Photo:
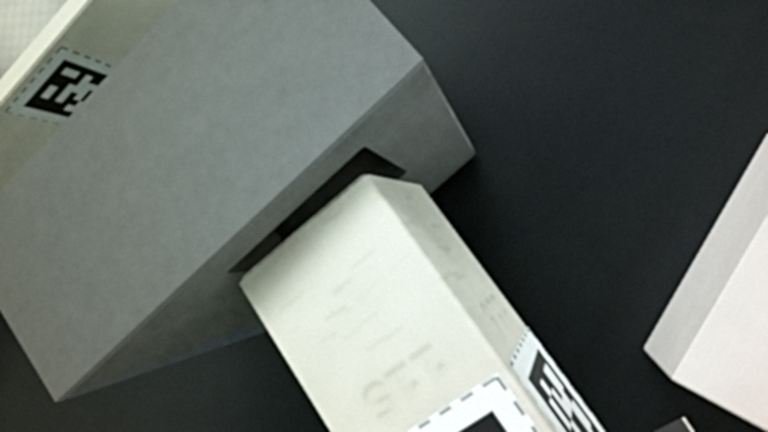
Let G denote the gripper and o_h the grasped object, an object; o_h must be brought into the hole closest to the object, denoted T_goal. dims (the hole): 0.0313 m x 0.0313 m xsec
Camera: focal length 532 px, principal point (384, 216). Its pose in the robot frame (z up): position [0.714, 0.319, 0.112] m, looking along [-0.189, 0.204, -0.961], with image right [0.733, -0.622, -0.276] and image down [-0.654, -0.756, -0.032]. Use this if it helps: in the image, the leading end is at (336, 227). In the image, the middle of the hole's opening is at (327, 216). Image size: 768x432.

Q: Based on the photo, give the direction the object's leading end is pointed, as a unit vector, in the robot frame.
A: [0.06, 1.00, -0.02]
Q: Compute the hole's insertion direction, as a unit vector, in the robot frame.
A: [0.00, 1.00, 0.00]
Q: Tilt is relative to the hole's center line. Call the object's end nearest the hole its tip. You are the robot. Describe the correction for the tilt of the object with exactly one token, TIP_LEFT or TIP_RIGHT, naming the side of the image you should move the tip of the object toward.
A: TIP_LEFT
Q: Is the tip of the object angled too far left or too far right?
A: Too far right
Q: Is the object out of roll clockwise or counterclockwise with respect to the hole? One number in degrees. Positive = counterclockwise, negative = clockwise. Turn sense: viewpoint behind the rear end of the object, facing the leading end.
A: 5.9
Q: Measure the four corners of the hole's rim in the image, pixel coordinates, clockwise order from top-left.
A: (225, 273), (364, 145), (407, 171), (302, 265)
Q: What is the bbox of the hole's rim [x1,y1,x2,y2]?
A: [225, 145, 407, 273]
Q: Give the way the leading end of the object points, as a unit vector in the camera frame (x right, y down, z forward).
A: [-0.57, -0.80, 0.21]
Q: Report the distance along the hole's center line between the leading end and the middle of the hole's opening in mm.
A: 2 mm
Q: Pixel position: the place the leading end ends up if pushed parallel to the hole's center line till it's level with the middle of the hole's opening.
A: (328, 217)
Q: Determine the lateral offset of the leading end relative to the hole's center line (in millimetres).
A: 1 mm
